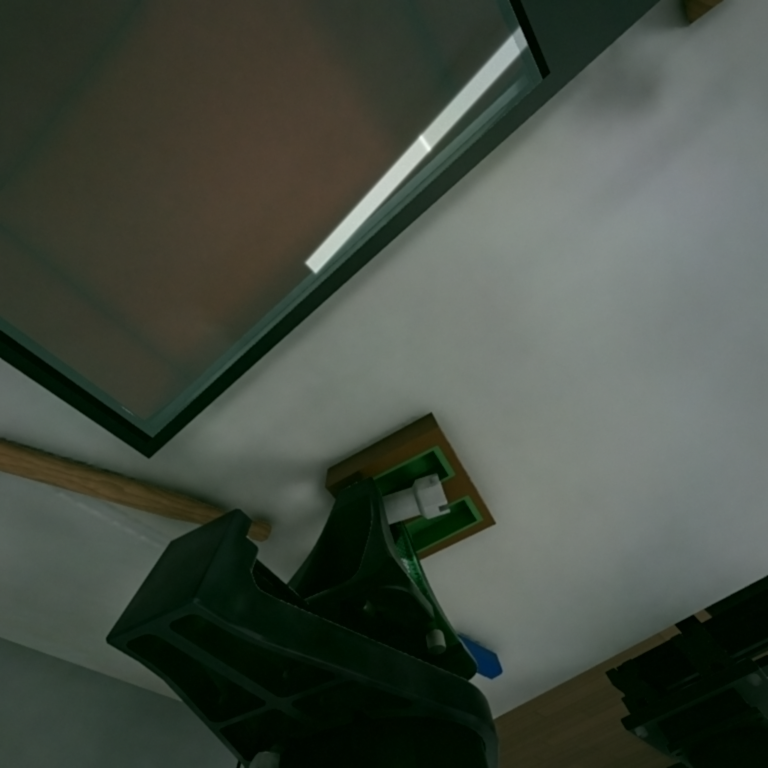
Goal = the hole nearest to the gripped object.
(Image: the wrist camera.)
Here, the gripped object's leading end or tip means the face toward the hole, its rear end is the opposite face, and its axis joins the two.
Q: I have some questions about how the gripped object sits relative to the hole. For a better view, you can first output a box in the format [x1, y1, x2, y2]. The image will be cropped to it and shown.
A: [300, 410, 500, 610]
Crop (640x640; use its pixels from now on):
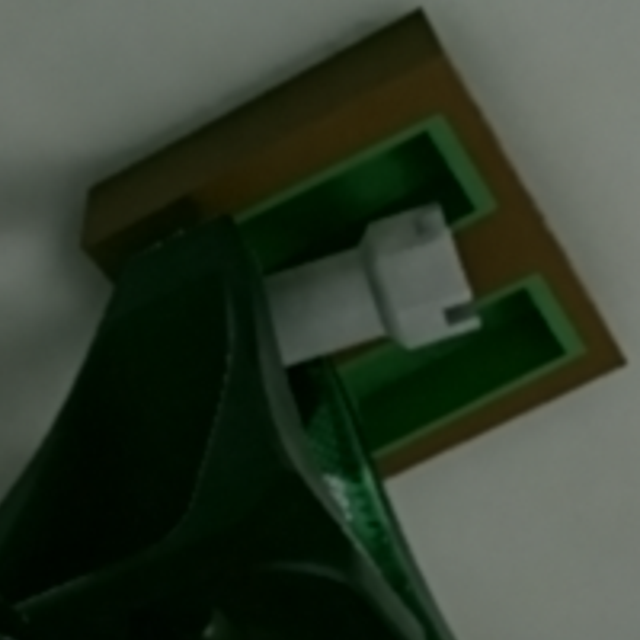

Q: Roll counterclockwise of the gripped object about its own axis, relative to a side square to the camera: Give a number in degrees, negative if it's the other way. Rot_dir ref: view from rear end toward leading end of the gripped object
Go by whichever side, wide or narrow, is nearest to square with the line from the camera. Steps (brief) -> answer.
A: Across its leading end, its midline runs from (203, 293) to (440, 217)
Square to the camera, that would run from (198, 280) to (443, 231)
So it's rolled about 8° counterclockwise
Answer: 8

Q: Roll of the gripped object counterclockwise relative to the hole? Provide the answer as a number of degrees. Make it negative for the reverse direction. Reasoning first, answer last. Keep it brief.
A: Across its leading end, its midline runs from (203, 293) to (440, 217)
Matched to the hole, that would run from (214, 310) to (432, 198)
So it's rolled about 12° clockwise
Answer: -12

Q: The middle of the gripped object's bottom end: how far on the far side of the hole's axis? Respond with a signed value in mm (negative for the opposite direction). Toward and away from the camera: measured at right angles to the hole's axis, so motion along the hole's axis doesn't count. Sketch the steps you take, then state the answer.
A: Leading end at (321, 255), hole at (340, 229)
Gap along the axis ≈ 3.4 mm
Pushed straight in, it lands at (318, 242)
Its miss has a component of 8.6 px away from the camera
Scale that way ≈ 4.34 px/mm
Offset = 8.6 / 4.34 = 2.0 mm
Answer: 2.0

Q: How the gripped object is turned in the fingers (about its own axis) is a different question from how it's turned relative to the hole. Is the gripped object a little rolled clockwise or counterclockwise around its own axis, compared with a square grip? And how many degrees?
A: clockwise, 10°

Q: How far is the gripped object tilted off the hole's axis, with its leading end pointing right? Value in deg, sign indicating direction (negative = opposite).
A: 0
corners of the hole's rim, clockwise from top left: (198, 244), (423, 125), (479, 214), (263, 324)
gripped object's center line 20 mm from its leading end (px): (338, 346)
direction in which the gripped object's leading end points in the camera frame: [-0.09, -0.39, 0.92]
